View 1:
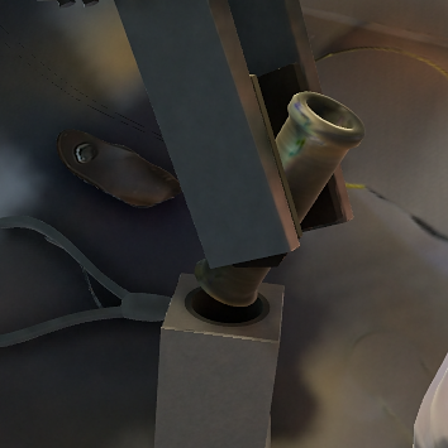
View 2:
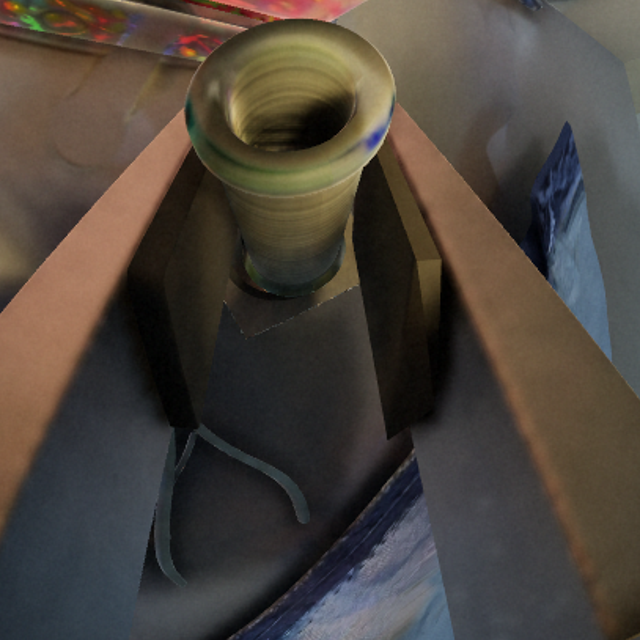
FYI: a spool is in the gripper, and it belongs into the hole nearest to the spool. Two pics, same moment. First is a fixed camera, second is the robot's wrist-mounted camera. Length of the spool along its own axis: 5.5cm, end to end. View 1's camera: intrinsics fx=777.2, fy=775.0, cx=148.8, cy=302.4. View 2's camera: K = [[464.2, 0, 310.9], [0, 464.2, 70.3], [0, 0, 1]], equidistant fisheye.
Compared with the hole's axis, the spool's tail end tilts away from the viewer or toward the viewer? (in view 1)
toward
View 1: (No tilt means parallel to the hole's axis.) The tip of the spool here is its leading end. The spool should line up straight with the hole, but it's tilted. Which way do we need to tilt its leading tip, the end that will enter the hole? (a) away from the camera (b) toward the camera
b
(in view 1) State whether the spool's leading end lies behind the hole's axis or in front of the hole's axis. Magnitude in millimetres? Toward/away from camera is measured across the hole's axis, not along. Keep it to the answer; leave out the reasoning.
2.7 mm in front
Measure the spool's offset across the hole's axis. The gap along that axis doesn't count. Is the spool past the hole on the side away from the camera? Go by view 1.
No
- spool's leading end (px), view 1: (226, 281)
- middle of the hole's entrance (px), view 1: (227, 303)
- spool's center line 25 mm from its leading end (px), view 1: (267, 208)
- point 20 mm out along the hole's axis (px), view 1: (233, 238)
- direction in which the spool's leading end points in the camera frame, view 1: [-0.37, 0.73, 0.58]
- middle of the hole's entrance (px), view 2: (279, 246)
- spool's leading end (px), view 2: (294, 249)
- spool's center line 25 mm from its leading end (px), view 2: (288, 211)
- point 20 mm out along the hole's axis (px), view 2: (280, 262)
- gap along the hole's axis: 8.3 mm
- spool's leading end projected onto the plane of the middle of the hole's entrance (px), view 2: (292, 244)
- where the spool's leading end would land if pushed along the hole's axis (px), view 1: (223, 308)
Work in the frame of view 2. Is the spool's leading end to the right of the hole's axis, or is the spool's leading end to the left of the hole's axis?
right
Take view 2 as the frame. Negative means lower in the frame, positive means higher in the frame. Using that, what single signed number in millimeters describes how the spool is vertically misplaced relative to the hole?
+0.6 mm
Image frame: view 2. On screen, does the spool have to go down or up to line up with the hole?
Down
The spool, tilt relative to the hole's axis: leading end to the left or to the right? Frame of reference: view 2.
right
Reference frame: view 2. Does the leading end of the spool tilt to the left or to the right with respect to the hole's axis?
right
